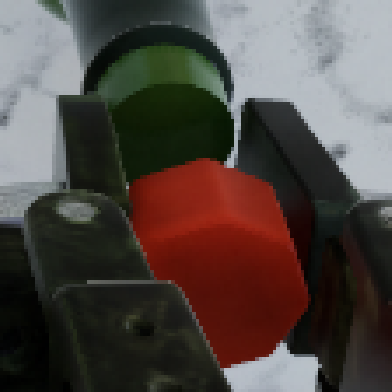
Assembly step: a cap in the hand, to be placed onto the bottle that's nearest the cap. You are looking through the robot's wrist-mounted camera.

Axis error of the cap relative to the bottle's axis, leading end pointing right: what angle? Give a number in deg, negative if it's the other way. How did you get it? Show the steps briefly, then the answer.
Leading end at [194, 237]
10 mm back along its center line: [207, 280]
If it were straight, that would be at [206, 286]
The difference has a component of 2.8 px right
At about 8.09 px/mm, that's 2.8 / 8.09 = 0.3 mm
Its back end leans asin(0.3 / 10) = 2° that way, so its leading end points left
Final answer: -2
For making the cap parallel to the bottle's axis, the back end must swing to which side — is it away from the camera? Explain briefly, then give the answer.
If it were straight, the cap would be seen about 40° from end-on
It's seen about 34° from end-on
Its back end leans 40 - 34 = 6° towards the camera, so its leading end points away from the camera
Final answer: yes
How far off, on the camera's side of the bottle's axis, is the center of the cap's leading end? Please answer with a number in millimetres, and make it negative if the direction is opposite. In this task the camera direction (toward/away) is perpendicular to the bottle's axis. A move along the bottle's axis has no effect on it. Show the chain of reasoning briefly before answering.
Leading end at [194, 237], bottle at [167, 139]
Gap along the axis ≈ 21.0 mm
Pushed straight on, it lands at [172, 150]
Its miss has a component of 11.4 px away from the camera
Scale that way ≈ 5.44 px/mm
Offset = 11.4 / 5.44 = 2.1 mm
Final answer: -2.1
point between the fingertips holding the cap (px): [165, 157]
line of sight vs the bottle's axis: 35°
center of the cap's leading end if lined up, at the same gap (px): [189, 226]
